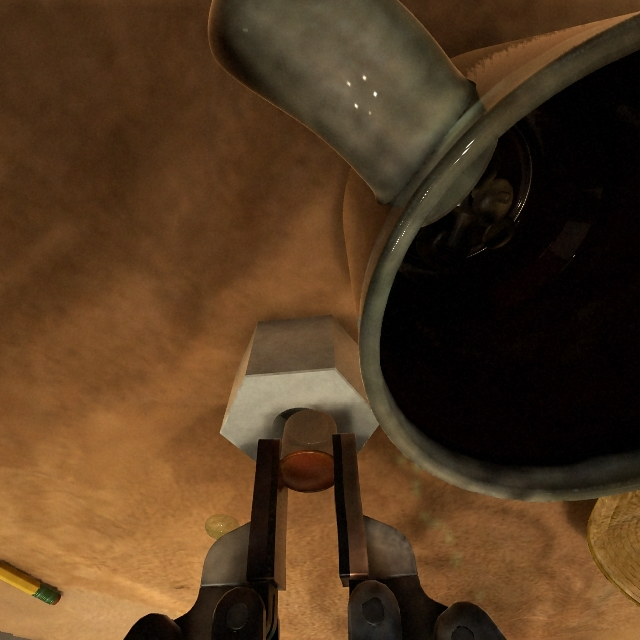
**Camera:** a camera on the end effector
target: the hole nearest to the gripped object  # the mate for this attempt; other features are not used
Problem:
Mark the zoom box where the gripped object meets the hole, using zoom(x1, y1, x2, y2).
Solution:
zoom(240, 360, 390, 510)
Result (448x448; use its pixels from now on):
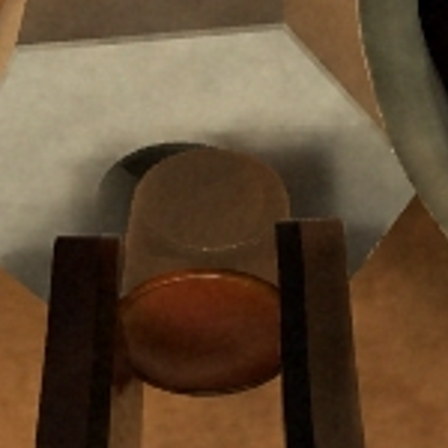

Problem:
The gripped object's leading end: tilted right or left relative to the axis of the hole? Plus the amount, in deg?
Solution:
1 deg right
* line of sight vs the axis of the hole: 48 deg
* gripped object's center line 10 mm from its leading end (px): [208, 269]
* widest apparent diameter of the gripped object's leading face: 155 px
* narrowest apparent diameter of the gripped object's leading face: 106 px
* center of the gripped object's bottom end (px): [210, 199]
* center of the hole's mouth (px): [179, 202]
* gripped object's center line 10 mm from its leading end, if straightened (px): [209, 269]

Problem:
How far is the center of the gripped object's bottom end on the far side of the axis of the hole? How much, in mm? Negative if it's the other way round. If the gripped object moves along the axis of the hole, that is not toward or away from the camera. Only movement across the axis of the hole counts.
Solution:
-2

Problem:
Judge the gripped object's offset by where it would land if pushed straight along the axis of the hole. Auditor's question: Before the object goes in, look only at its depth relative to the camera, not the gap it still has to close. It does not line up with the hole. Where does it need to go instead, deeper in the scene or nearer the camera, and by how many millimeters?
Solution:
Deeper in the scene, 2 mm
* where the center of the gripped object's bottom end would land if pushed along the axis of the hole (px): [210, 188]
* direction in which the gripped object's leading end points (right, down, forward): [0.00, -0.54, 0.84]

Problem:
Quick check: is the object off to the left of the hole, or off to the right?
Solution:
It's off to the right.

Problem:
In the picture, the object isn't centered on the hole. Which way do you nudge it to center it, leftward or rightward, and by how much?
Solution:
Leftward, 4 mm
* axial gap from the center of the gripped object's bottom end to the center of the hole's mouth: 2 mm
